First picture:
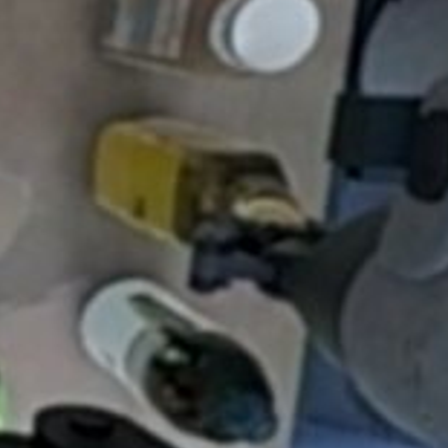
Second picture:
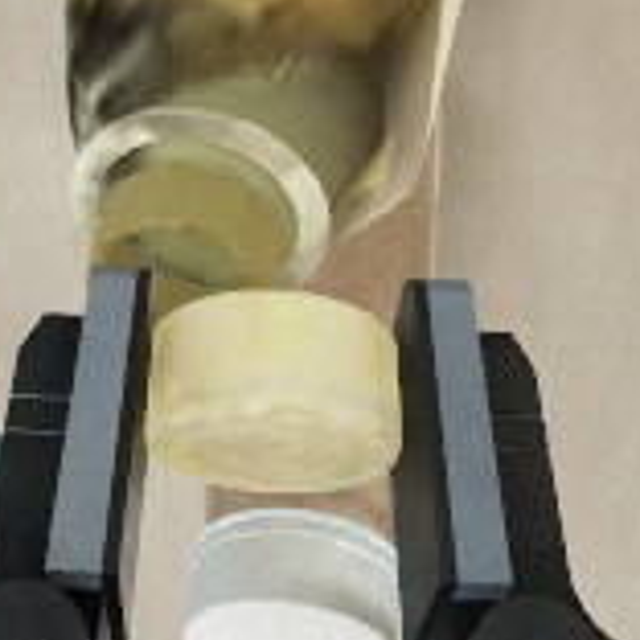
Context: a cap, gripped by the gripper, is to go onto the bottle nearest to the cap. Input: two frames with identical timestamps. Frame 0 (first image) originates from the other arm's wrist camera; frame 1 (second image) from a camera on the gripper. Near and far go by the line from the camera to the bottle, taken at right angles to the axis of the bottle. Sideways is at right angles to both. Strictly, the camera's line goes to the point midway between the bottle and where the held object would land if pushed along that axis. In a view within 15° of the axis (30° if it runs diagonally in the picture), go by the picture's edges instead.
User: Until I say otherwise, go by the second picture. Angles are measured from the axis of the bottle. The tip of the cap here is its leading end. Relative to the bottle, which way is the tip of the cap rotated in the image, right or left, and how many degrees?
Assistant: Left, 11 degrees
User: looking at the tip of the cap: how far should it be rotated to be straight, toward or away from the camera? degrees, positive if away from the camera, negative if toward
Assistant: +12°
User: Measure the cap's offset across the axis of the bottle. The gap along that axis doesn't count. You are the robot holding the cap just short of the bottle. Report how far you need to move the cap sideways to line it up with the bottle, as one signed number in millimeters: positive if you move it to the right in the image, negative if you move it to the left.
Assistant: -13.3 mm
